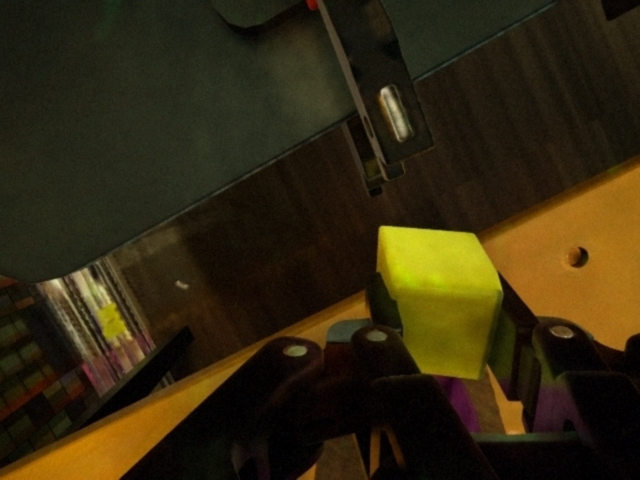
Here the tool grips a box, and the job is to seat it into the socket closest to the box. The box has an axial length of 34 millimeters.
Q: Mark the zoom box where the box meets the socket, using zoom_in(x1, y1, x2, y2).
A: zoom_in(260, 160, 580, 480)
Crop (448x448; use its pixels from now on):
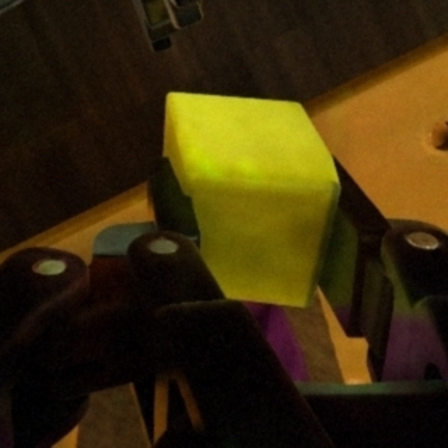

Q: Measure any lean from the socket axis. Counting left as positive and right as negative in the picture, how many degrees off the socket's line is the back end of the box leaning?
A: -3°

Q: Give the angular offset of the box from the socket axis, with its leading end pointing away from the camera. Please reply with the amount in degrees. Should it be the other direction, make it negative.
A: 8

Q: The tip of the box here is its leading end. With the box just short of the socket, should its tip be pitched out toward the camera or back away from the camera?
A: Out toward the camera

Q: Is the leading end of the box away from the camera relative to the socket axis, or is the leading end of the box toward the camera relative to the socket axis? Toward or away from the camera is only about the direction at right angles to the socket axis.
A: toward

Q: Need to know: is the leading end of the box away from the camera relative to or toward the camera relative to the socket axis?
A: toward
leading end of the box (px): [229, 254]
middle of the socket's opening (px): [223, 332]
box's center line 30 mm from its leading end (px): [244, 151]
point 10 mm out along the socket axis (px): [226, 301]
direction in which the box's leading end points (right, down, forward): [0.01, 0.82, 0.58]
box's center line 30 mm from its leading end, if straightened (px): [238, 139]
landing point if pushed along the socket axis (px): [223, 338]
